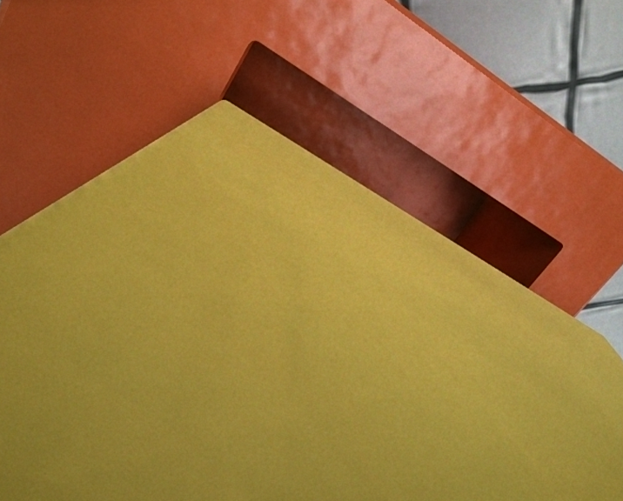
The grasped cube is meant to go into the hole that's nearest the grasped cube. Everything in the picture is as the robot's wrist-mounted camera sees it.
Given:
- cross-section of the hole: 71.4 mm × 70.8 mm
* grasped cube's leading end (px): (306,376)
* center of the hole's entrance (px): (318,302)
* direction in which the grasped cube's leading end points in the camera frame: [0.08, -0.41, 0.91]
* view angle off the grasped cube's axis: 38°
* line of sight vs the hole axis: 29°
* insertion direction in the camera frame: [-0.07, -0.38, 0.92]
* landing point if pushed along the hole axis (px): (301,331)

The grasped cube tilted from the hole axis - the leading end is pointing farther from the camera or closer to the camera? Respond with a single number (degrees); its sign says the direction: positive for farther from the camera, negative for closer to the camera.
0

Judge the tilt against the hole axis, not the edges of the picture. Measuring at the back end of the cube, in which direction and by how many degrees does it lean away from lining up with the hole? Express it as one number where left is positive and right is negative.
+9°

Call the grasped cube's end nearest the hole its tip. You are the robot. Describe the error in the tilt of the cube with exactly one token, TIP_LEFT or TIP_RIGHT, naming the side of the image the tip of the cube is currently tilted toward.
TIP_RIGHT

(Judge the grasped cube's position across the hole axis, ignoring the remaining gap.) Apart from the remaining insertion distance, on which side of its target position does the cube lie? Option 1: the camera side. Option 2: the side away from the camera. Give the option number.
2

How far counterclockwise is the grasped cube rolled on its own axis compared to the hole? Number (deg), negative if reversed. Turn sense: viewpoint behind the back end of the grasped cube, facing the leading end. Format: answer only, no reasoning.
+1
